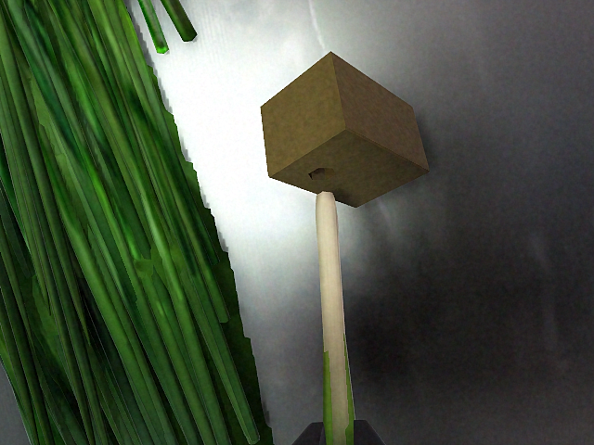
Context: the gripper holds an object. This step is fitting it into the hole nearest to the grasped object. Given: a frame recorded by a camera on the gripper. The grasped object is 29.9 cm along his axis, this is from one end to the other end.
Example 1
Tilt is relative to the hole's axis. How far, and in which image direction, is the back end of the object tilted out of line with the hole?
5° to the left
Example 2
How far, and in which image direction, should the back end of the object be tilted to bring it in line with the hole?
5° to the right
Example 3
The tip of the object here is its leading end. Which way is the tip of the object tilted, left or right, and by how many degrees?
Right, 5 degrees
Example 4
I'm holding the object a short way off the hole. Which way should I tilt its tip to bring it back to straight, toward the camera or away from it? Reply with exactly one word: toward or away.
toward
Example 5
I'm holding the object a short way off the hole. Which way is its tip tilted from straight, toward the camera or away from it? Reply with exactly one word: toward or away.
away
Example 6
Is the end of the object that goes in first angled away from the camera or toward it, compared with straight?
away
